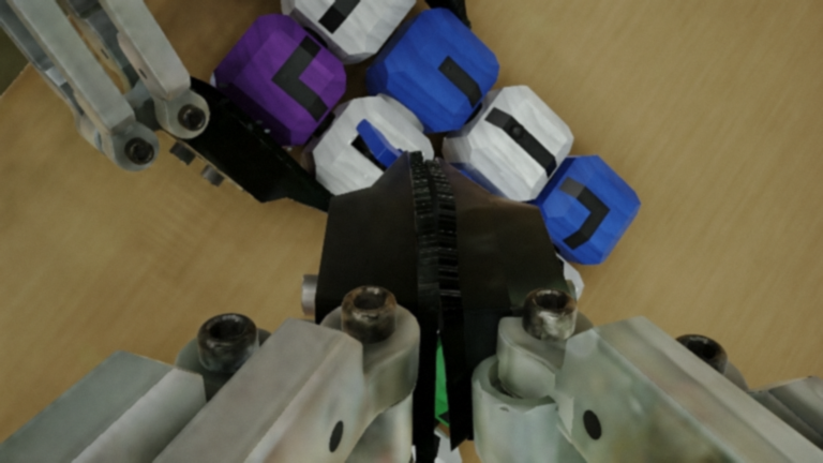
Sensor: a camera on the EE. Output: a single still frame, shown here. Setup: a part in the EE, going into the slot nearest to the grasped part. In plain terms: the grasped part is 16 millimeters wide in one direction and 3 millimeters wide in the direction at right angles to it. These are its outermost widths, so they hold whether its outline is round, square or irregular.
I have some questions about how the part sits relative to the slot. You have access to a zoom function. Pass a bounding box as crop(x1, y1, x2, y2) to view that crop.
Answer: crop(200, 20, 430, 250)
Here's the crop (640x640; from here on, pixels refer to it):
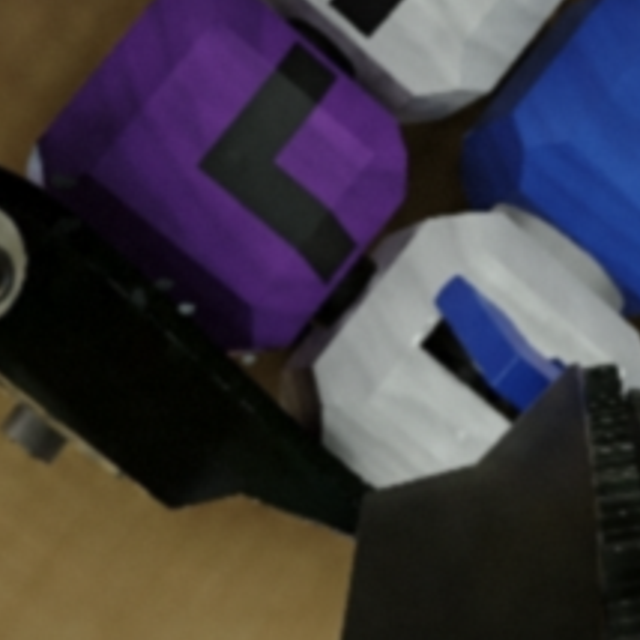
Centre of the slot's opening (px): (498, 386)
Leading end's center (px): (510, 338)
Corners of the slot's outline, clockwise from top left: (444, 314), (575, 425), (551, 457), (420, 346)
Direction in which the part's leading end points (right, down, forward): [-0.27, -0.42, 0.86]
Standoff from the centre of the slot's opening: 31.2 mm
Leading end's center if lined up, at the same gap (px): (607, 380)
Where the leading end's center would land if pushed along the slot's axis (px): (415, 350)
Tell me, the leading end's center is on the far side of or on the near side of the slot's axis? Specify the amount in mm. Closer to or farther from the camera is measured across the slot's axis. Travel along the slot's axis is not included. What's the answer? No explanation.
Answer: 7.8 mm to the near side
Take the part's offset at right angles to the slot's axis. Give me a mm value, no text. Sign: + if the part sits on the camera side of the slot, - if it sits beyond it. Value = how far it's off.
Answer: 7.8
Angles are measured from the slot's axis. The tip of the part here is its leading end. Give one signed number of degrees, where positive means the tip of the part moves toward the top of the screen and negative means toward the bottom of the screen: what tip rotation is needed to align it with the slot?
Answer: -20
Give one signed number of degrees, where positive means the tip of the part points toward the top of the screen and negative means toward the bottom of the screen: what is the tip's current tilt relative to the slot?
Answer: 20
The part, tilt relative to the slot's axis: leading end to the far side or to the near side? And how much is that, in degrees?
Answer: 4° to the far side
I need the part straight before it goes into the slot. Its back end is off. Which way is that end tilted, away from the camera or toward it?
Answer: Toward the camera.
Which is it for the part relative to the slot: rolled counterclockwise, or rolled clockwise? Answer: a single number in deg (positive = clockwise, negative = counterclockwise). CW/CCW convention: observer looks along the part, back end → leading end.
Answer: -2
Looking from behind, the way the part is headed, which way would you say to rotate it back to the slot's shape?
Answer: Clockwise.
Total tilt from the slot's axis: 20°
